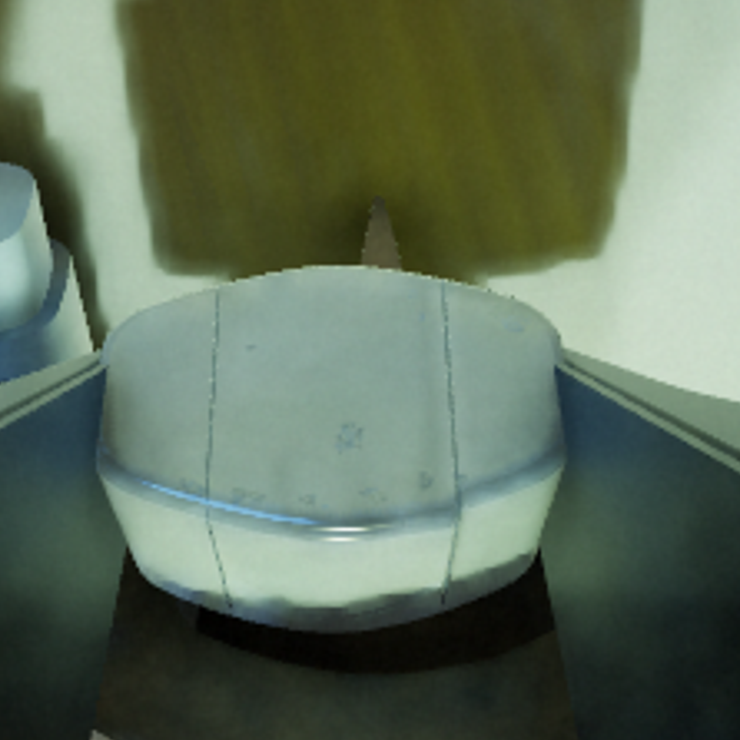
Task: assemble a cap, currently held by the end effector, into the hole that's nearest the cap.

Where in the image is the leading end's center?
x=334, y=504
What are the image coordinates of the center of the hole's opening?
x=384, y=553
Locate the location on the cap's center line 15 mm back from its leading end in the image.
x=331, y=444
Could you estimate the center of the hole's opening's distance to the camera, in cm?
14.0 cm
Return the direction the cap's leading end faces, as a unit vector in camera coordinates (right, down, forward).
[0.00, 0.69, 0.73]
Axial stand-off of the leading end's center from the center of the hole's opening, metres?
0.0050 m
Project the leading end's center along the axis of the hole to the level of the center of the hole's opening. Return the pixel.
x=336, y=530
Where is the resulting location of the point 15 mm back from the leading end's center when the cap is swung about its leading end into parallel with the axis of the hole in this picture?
x=328, y=416
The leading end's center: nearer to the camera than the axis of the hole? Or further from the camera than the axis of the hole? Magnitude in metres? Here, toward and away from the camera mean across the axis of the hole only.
0.0036 m further
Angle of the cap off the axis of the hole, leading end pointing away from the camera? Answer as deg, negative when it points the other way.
13
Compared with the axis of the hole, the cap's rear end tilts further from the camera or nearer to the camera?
Nearer
